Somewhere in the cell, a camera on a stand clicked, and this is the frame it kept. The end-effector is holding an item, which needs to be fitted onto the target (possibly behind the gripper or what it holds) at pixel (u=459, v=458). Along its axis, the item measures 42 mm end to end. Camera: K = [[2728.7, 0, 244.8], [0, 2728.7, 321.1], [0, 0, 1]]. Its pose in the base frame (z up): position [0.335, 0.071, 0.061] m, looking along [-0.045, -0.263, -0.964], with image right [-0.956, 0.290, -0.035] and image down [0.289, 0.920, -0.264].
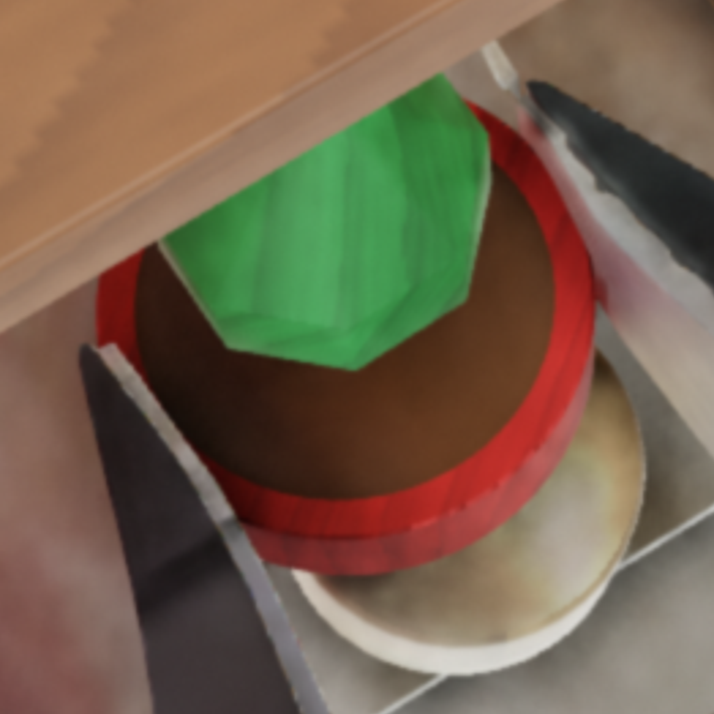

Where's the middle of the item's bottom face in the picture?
(352, 344)

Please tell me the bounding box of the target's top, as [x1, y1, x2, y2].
[275, 283, 643, 641]

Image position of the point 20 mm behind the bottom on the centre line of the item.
(332, 247)

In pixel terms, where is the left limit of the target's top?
(273, 459)

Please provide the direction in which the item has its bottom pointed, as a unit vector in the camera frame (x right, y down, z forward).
[0.11, 0.36, 0.93]

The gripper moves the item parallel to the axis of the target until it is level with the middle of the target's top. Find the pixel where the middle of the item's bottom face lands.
(352, 359)

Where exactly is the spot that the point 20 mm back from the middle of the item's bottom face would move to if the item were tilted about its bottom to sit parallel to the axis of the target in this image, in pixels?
(353, 273)

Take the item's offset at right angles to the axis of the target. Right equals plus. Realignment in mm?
8.4 mm

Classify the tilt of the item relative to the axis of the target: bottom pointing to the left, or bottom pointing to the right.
right

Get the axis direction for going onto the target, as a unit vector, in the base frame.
[0.00, 0.00, -1.00]

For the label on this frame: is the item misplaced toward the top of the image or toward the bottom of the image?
Top

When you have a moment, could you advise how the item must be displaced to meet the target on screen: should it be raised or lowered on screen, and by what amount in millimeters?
Lowered, 8.2 mm

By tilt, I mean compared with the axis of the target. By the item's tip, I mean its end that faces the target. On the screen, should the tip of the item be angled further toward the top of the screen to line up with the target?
Yes

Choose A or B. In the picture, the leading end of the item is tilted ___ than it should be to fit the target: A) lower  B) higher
A

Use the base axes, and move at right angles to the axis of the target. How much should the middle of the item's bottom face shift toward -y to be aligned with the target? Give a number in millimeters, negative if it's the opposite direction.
-10.3

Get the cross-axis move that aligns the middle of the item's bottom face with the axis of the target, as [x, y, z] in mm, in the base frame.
[-5.7, 10.3, 0.0]
